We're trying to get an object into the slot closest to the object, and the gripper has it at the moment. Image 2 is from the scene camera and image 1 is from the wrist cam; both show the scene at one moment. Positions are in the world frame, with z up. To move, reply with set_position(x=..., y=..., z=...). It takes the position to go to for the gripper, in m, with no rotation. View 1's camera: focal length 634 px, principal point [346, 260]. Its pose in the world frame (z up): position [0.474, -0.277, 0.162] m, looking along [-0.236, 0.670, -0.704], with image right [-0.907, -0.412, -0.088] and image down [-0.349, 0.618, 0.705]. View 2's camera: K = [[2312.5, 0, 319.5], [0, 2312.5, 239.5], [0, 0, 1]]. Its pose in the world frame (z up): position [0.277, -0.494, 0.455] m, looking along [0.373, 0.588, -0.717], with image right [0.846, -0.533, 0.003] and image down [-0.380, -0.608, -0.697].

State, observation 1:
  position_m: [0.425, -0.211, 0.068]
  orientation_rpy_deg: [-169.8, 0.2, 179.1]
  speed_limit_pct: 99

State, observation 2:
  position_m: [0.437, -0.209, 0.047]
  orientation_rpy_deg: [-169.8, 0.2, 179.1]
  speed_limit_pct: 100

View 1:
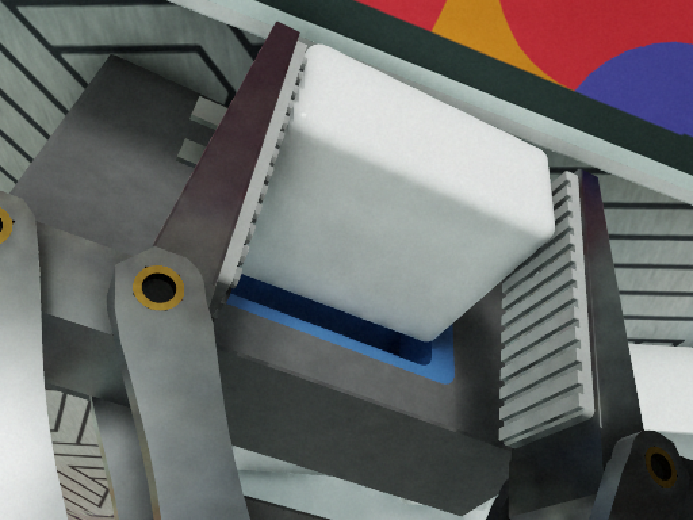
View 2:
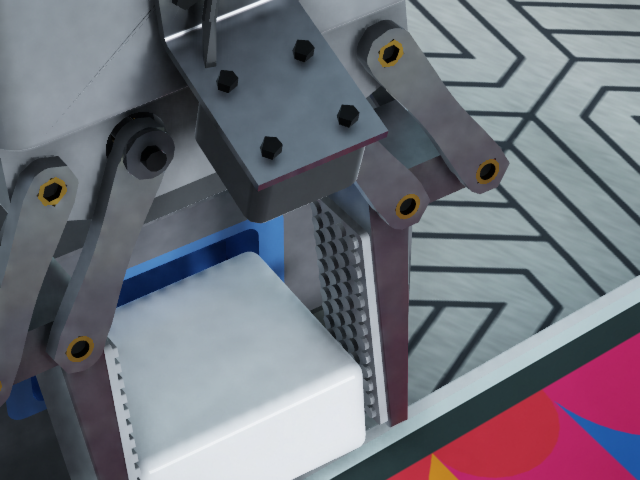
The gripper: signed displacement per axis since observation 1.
[0.012, 0.002, -0.021]
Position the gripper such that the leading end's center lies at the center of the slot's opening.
set_position(x=0.437, y=-0.207, z=0.050)
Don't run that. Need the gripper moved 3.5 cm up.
set_position(x=0.437, y=-0.209, z=0.082)
